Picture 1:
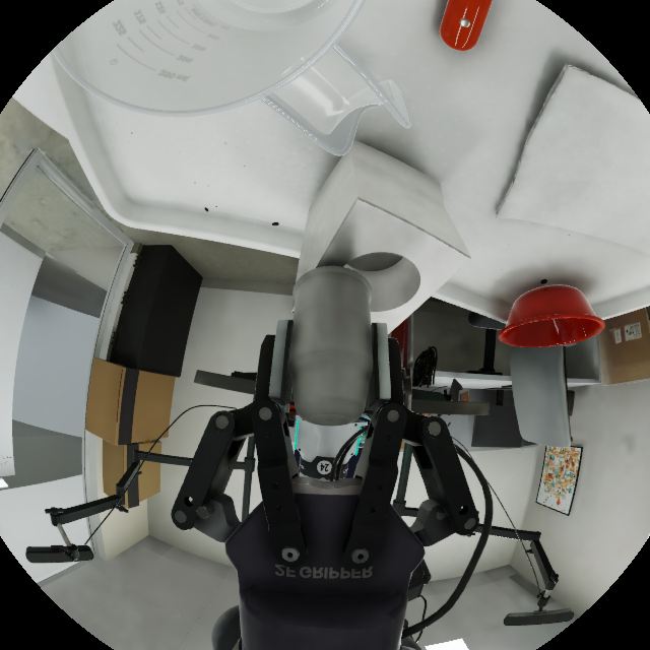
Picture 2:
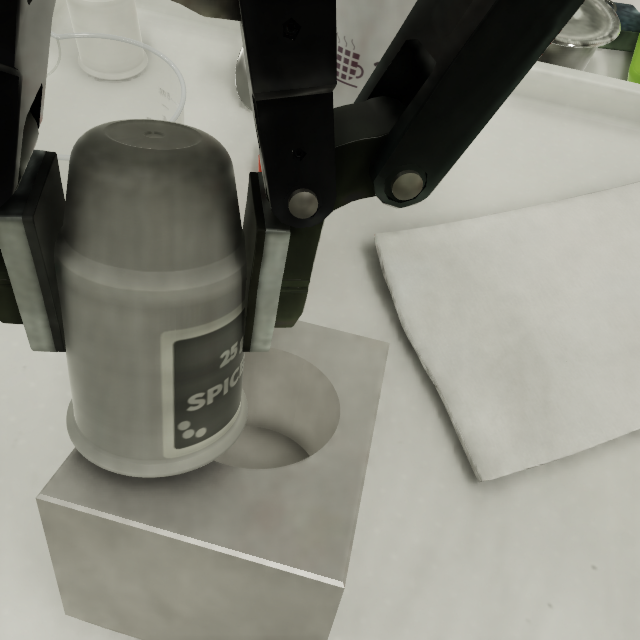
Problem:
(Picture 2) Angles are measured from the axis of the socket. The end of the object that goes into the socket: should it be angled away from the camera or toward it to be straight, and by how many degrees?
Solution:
Away from the camera, 2°

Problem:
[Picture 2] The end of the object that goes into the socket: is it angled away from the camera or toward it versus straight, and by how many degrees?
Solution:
Toward the camera, 2°

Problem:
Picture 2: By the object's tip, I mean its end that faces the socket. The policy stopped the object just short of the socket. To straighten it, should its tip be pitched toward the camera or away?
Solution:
Its tip should be pitched away from the camera.

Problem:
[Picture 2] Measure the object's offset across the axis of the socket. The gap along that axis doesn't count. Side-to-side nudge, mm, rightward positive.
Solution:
25.2 mm

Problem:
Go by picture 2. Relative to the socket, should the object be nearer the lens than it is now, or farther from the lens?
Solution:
Farther
